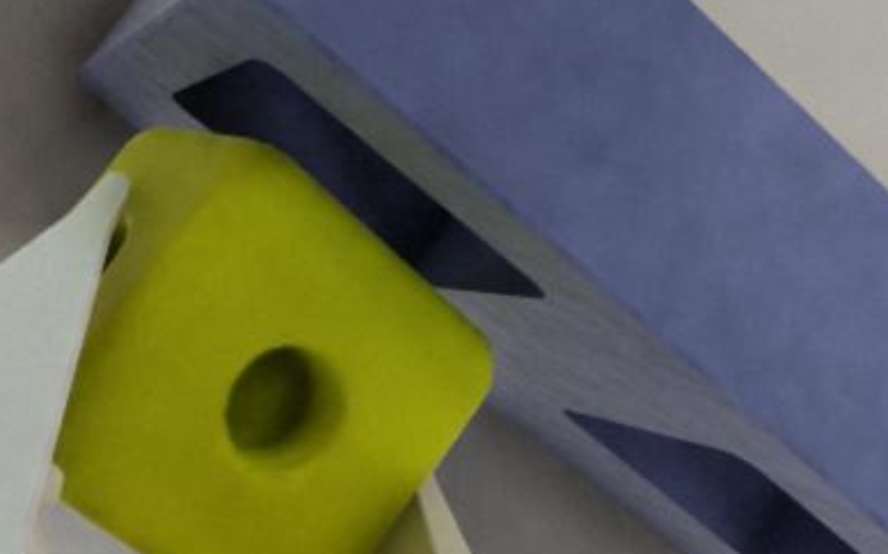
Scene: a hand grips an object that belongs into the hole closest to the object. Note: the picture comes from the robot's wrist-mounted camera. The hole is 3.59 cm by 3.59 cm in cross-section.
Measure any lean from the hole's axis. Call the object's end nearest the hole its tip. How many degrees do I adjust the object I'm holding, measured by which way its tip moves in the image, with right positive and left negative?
-2°

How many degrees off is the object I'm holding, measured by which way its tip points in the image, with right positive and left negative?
2°

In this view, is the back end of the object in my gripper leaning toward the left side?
Yes
